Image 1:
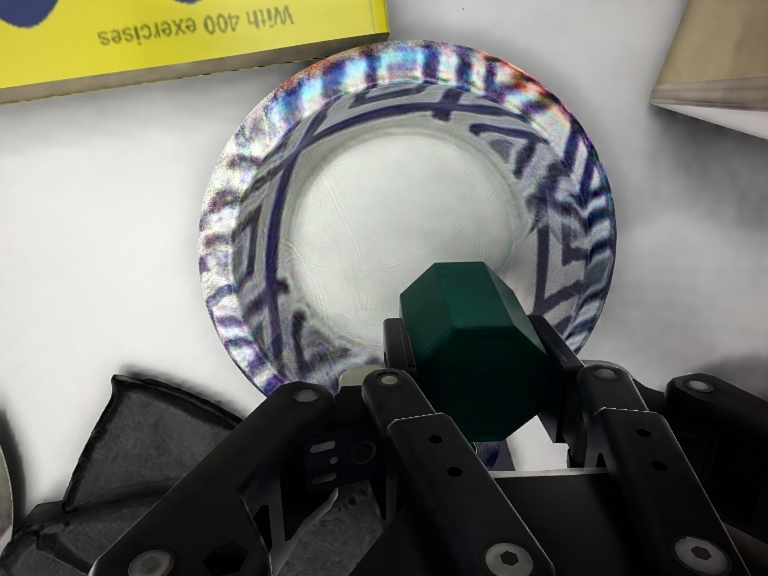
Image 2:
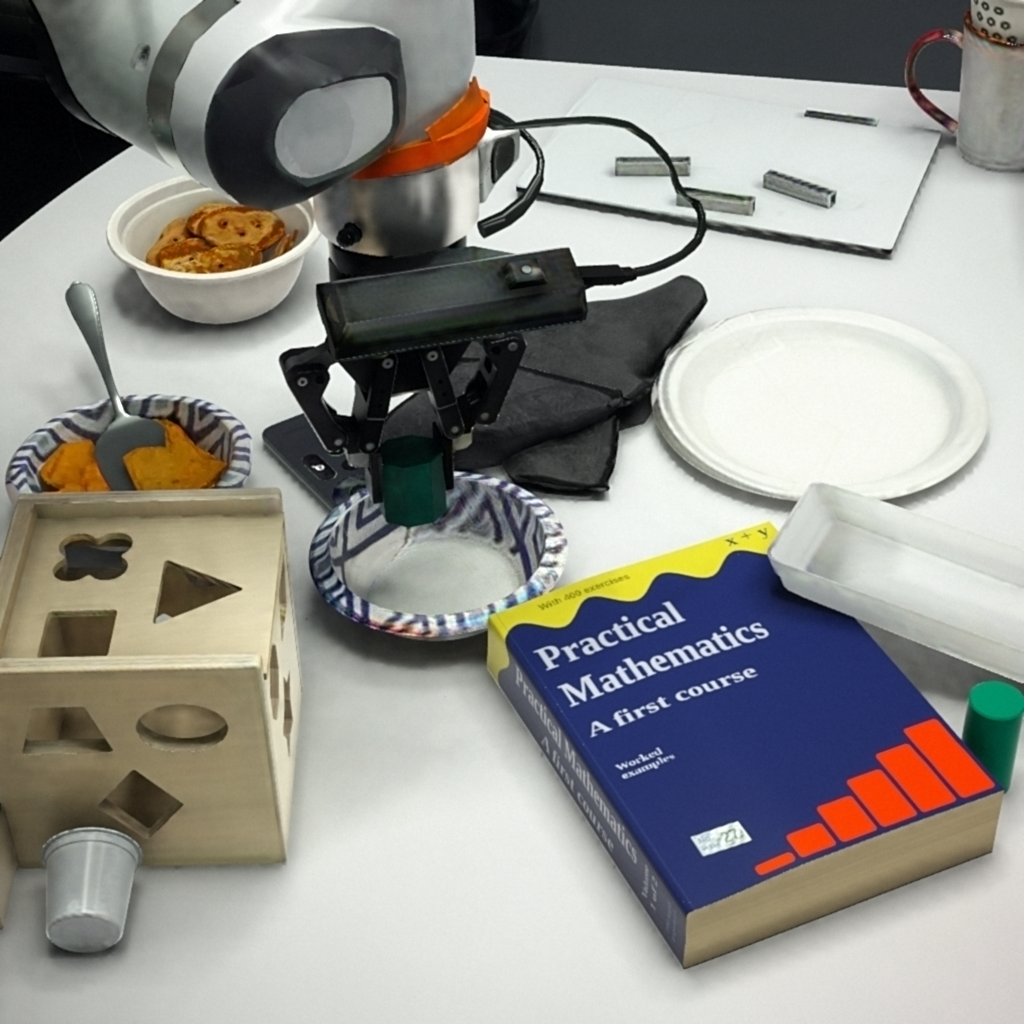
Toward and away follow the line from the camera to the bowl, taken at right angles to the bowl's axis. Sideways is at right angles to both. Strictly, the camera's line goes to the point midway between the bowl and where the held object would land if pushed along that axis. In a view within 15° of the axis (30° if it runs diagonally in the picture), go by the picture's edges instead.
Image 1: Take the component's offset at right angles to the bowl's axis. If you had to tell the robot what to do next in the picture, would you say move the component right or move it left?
I'd say move it left.
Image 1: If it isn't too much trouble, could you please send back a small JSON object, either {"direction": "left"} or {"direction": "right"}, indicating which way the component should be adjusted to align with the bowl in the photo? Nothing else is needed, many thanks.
{"direction": "left"}
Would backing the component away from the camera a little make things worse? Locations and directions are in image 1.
Yes
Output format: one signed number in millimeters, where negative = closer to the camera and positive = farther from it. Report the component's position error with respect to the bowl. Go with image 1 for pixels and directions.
12
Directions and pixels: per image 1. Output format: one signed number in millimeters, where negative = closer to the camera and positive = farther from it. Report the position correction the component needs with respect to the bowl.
-12
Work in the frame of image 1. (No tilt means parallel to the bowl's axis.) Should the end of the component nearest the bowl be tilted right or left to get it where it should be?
left
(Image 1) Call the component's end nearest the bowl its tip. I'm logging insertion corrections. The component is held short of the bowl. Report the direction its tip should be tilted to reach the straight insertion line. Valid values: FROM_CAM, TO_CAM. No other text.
FROM_CAM
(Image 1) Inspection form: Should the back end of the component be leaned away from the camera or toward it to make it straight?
The back end should be leaned 8° toward the camera.
